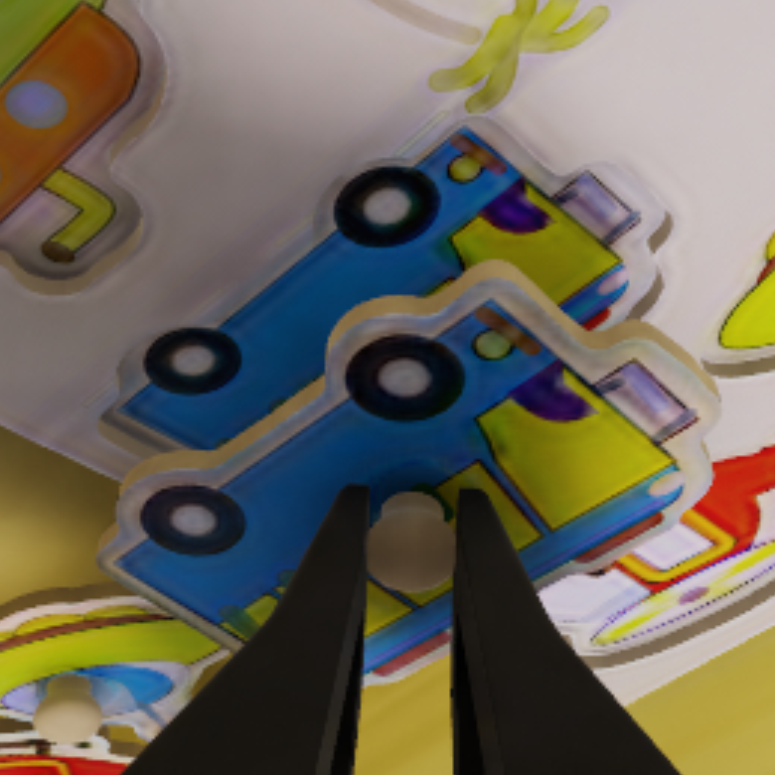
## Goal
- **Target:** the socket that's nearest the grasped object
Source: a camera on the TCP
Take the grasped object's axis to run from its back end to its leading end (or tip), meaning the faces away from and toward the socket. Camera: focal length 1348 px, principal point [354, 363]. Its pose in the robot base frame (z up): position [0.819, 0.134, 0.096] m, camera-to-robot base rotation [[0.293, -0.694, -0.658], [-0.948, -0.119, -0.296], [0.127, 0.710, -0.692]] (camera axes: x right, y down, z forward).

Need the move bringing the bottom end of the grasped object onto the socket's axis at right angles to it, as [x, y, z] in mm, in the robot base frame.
[3.2, -0.4, 0.0]

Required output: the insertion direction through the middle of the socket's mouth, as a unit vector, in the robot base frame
[0.00, 0.00, -1.00]

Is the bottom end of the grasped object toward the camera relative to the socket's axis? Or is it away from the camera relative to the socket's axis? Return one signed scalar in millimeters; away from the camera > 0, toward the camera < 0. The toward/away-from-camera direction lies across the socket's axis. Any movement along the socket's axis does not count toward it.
2.7

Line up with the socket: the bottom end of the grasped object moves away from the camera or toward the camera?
toward

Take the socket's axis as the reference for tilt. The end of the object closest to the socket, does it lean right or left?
It leans right.

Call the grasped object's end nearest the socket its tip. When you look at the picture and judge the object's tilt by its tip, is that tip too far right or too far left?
The tip is too far right.

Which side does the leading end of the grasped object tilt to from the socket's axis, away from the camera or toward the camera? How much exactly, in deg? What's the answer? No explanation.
away, 6°

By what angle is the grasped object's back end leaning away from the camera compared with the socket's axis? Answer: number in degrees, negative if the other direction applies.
-6

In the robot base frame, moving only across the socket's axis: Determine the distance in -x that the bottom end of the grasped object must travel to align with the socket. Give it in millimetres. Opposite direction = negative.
-3.2

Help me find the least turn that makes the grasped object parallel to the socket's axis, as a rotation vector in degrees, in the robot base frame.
[11, -2, 0]

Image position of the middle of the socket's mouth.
[392, 342]

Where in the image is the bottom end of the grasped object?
[408, 487]

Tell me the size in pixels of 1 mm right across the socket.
7.2

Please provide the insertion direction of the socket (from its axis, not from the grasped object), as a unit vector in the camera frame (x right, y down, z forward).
[-0.13, -0.71, 0.69]

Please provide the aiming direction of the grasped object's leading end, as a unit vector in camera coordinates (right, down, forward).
[0.04, -0.65, 0.76]

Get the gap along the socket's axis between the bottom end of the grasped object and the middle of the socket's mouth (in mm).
23.5 mm

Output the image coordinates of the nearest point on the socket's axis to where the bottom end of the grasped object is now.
[419, 472]

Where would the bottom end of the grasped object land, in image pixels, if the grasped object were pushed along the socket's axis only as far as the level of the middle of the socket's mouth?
[382, 358]
